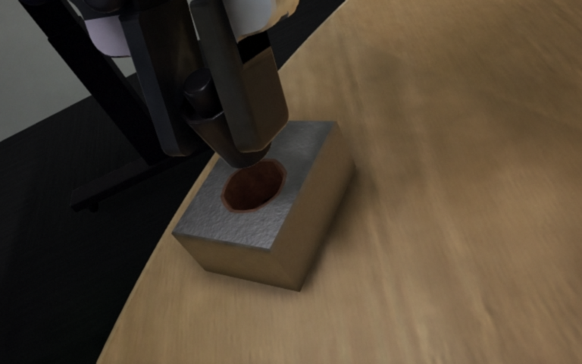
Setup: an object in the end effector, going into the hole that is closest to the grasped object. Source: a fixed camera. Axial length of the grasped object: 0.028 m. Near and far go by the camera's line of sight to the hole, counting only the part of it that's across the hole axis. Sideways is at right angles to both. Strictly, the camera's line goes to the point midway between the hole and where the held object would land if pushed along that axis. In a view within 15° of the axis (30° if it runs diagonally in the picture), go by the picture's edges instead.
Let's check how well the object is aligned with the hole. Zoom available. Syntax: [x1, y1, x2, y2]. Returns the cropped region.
[160, 10, 370, 220]
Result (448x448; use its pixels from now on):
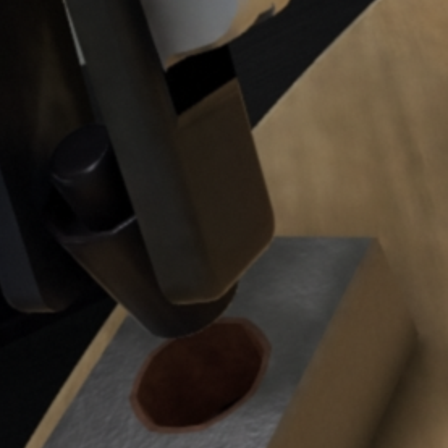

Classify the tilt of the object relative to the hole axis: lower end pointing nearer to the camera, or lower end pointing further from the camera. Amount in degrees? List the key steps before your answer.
Lower end at (187,291)
20 mm back along its center line: (116,196)
If it were straight, that would be at (118,180)
The difference has a component of 10.8 px nearer to the camera
At about 4.06 px/mm, that's 10.8 / 4.06 = 2.7 mm
Its tail end leans asin(2.7 / 20) = 8° that way, so its lower end points further from the camera
Answer: Further, 8°

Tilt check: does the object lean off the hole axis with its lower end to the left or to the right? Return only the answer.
Right

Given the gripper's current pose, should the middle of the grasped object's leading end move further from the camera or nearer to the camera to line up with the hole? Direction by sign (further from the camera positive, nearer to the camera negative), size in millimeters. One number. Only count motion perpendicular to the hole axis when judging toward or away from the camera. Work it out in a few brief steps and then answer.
Lower end at (187,291), hole at (199,373)
Gap along the axis ≈ 15.2 mm
Pushed straight in, it lands at (232,364)
Its miss has a component of 10.0 px nearer to the camera
Scale that way ≈ 4.38 px/mm
Offset = 10.0 / 4.38 = 2.3 mm
Answer: 2.3

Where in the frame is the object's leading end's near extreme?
(211,326)

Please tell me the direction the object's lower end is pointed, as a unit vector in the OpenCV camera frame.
[0.37, 0.53, 0.76]
